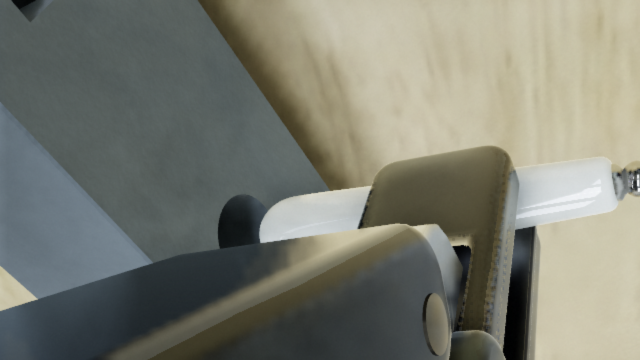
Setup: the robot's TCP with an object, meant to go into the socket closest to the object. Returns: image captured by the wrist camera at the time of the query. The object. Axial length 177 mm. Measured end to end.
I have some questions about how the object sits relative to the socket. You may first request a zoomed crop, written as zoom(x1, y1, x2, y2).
zoom(120, 80, 380, 340)
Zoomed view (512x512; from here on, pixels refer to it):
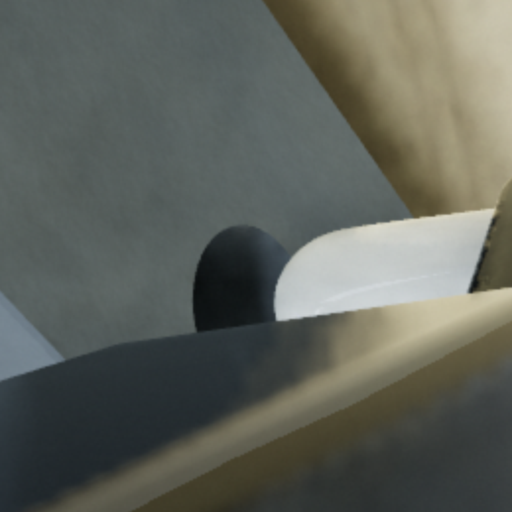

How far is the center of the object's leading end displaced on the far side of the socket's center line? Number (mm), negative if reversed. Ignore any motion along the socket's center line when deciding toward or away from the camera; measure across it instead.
-6.5

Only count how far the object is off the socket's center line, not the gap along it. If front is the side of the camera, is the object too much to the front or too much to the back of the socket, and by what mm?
Too much to the front, 6.5 mm.

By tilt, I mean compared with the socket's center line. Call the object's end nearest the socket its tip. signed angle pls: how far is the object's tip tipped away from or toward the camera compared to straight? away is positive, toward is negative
-7°

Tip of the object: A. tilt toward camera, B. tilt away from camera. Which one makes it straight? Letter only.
B

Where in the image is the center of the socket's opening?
(255, 314)

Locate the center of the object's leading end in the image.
(284, 312)

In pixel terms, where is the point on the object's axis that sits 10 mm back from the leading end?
(377, 298)

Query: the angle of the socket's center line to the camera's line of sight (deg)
50

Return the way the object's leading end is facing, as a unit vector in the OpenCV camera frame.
[-0.88, 0.17, 0.45]

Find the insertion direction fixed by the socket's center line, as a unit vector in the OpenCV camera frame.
[-0.82, 0.17, 0.55]

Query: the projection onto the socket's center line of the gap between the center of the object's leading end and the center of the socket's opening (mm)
8.9

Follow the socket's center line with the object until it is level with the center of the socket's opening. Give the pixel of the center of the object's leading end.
(214, 323)
